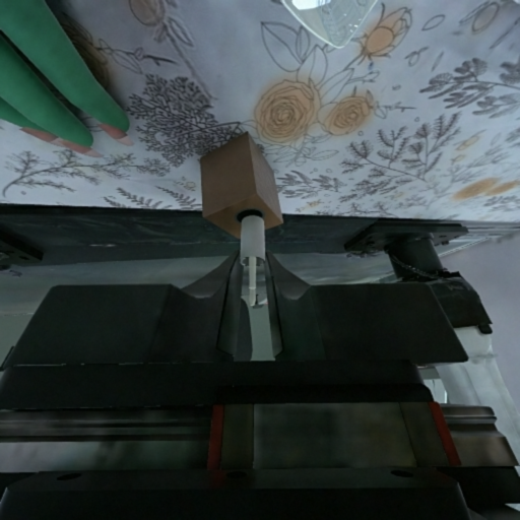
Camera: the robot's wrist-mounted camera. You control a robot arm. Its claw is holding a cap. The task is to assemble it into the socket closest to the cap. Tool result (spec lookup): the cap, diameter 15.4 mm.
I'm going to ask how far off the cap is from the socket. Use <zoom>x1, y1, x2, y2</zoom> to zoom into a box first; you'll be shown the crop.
<zoom>200, 180, 330, 310</zoom>
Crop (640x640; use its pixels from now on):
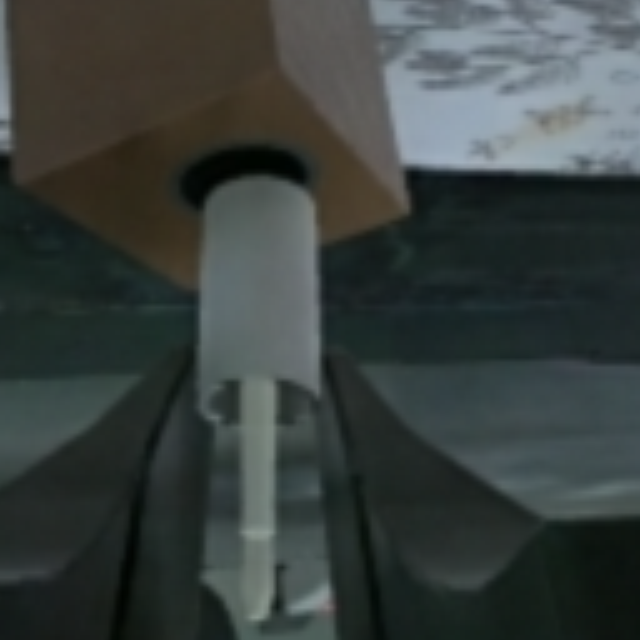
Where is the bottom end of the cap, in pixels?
[259, 208]
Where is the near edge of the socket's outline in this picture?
[239, 147]
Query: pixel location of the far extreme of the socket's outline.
[249, 214]
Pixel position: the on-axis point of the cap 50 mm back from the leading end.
[257, 554]
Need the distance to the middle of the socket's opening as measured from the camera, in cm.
14.6 cm
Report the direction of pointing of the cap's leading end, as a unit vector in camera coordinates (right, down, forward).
[-0.01, -0.90, 0.44]
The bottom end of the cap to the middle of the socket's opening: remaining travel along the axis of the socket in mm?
3.1 mm
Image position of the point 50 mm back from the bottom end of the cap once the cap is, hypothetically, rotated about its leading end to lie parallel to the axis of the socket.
[308, 563]
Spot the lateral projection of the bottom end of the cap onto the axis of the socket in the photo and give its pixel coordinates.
[247, 202]
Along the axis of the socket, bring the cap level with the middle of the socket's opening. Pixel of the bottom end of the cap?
[257, 188]
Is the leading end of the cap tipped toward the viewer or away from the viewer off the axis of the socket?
away
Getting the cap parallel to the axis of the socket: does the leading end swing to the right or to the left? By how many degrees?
left, 7°
